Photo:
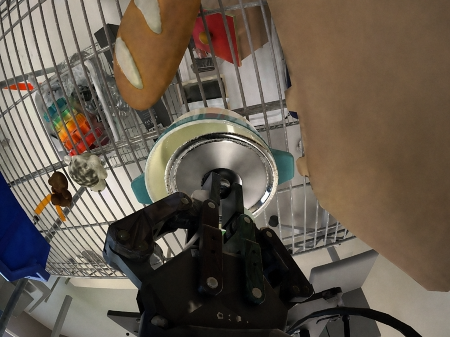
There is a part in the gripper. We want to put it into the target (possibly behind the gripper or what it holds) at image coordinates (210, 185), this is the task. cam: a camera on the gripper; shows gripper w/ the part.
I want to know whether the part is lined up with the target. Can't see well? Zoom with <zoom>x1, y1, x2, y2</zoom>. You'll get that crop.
<zoom>30, 20, 310, 300</zoom>
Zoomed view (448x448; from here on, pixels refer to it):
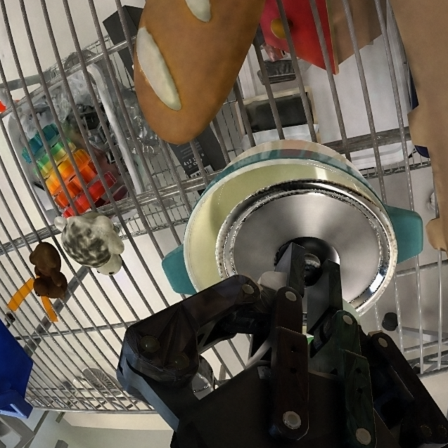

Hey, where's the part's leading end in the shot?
(306, 259)

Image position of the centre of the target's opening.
(289, 264)

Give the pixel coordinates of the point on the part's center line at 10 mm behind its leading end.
(306, 270)

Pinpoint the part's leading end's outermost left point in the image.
(229, 258)

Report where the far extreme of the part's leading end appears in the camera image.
(305, 314)

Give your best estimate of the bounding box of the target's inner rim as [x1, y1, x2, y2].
[187, 164, 390, 336]

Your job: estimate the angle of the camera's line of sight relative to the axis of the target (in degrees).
34

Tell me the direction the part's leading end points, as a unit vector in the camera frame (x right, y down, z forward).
[-0.02, -0.55, 0.84]

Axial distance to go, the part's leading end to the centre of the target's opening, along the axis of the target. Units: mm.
7.1 mm

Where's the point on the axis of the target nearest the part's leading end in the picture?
(289, 271)

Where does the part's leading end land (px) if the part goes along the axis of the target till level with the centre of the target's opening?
(306, 252)

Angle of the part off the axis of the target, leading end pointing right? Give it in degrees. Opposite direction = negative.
1

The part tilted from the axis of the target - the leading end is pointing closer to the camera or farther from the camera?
closer

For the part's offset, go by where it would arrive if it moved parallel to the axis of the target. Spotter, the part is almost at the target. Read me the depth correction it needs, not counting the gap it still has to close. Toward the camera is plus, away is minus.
-8.1 mm

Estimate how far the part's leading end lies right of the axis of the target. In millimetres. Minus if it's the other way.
9.7

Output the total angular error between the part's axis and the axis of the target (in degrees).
3
